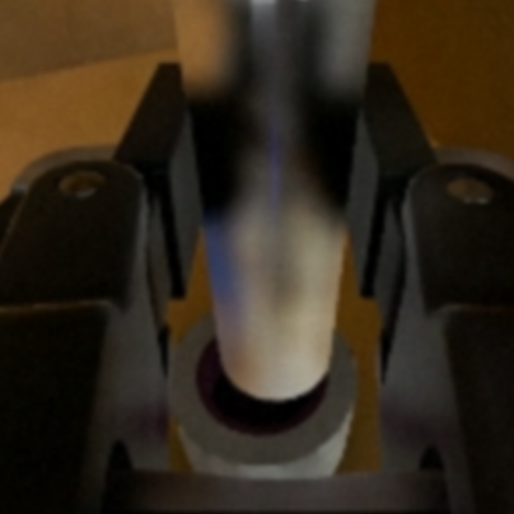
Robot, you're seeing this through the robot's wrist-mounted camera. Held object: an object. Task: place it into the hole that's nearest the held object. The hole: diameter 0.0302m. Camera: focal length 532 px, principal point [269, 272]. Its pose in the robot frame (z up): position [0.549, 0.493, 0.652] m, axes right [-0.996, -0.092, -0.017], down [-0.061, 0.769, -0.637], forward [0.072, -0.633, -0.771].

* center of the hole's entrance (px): [261, 372]
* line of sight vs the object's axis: 34 deg
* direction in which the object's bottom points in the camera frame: [0.01, 0.69, 0.73]
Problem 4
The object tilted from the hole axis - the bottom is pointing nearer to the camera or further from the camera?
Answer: nearer
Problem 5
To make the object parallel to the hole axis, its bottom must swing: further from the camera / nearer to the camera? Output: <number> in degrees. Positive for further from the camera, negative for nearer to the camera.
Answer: 4
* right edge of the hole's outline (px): [318, 370]
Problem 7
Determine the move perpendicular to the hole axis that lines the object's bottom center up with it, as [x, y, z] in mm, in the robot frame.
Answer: [4.0, -3.7, 0.0]
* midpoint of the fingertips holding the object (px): [274, 120]
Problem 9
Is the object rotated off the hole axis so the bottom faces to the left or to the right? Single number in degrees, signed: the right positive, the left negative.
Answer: 0
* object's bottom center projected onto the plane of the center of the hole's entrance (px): [275, 385]
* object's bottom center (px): [275, 354]
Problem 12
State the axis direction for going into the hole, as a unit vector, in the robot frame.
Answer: [0.00, 0.00, -1.00]
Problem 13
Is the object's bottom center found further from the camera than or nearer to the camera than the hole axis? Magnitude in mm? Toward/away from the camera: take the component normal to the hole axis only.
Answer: 4.2 mm nearer
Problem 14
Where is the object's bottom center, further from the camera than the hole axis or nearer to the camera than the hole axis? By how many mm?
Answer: 4.2 mm nearer
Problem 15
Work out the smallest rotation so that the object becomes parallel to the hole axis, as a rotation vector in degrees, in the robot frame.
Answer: [-4, 0, 0]
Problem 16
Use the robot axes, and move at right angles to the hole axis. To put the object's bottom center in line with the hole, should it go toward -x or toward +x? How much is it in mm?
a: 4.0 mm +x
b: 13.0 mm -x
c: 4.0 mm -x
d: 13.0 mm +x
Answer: a
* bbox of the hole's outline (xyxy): [205, 324, 318, 426]
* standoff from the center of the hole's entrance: 15.6 mm
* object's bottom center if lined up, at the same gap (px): [260, 340]
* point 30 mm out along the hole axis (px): [258, 305]
